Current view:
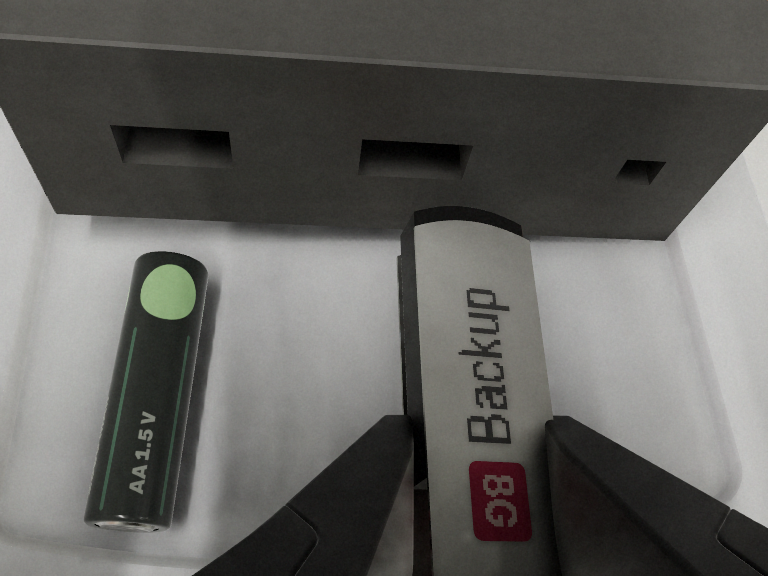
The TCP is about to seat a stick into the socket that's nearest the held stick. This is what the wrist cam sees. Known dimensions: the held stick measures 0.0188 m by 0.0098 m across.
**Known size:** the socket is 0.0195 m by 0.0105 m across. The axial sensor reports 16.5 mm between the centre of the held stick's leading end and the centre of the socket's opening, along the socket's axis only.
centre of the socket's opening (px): [414, 160]
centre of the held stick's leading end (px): [459, 219]
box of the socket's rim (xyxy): [357, 139, 473, 180]
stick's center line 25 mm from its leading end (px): [472, 364]
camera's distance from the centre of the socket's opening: 13.6 cm
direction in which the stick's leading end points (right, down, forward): [-0.03, -0.89, 0.46]
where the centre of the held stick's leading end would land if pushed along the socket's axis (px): [453, 137]
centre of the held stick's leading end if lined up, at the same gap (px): [417, 240]
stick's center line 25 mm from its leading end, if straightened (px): [469, 364]
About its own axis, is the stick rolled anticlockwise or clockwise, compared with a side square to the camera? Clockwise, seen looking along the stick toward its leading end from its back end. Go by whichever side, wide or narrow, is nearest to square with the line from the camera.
clockwise
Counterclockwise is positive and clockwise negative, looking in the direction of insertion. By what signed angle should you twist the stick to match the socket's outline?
+10°
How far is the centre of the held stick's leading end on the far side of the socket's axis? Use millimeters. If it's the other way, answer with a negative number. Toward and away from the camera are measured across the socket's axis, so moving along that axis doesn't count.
-5.8
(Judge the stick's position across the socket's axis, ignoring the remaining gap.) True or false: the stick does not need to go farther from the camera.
False
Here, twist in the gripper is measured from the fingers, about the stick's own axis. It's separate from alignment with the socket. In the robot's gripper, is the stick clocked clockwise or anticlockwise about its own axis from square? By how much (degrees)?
17 degrees clockwise
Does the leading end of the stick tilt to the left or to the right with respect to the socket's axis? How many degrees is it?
1 degree left
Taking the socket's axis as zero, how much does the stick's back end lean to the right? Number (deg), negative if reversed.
1
